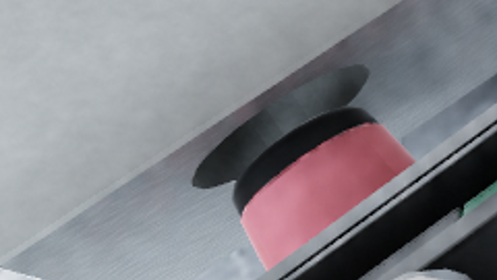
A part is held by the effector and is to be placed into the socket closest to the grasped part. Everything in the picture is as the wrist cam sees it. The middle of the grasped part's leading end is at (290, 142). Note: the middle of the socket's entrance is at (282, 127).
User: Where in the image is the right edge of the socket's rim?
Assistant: (369, 69)
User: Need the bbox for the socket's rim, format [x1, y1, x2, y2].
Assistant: [192, 64, 369, 188]
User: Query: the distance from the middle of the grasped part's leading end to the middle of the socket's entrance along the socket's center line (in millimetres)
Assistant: 2.5 mm
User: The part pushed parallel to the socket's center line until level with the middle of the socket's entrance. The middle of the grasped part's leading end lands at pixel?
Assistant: (278, 125)
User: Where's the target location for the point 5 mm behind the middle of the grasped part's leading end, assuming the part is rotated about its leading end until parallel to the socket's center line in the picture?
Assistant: (315, 178)
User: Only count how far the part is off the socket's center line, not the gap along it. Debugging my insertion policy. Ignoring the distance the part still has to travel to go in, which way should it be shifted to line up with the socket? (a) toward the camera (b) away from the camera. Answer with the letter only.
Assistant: b
